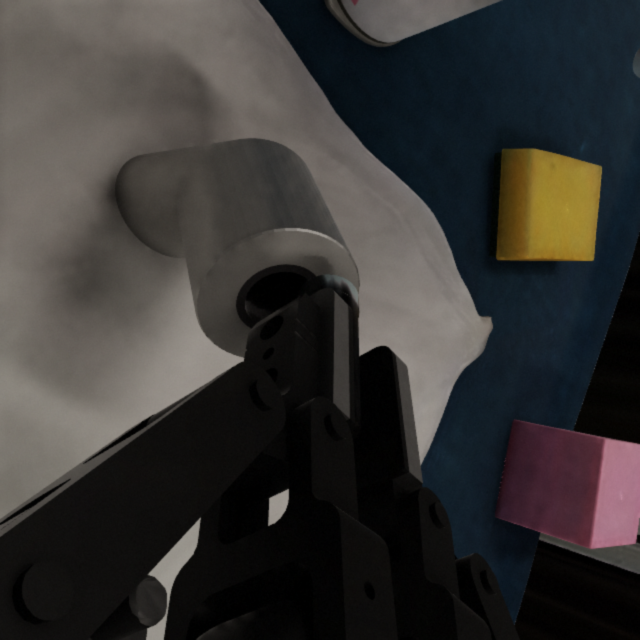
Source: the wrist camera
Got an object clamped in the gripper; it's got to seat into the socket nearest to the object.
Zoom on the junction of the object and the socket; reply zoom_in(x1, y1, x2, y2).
zoom_in(180, 130, 460, 410)
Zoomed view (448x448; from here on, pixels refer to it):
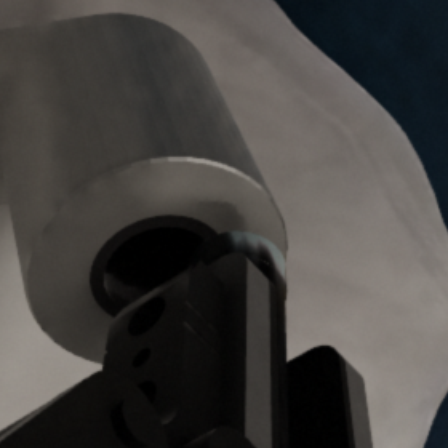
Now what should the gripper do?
Tilt the object's tail end 15° to the right and 5° away from the viewer, pivoting on its leading end. Move the object 12 mm to the left and 2 mm away from the viewer. Then slide it straight in.
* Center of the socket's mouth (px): (159, 272)
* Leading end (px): (237, 269)
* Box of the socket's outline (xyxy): [104, 226, 214, 315]
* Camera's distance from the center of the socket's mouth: 18.4 cm
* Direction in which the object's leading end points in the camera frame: [0.02, -0.65, 0.76]
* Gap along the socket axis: 8 mm
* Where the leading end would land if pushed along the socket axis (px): (224, 238)
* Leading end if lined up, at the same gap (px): (170, 304)
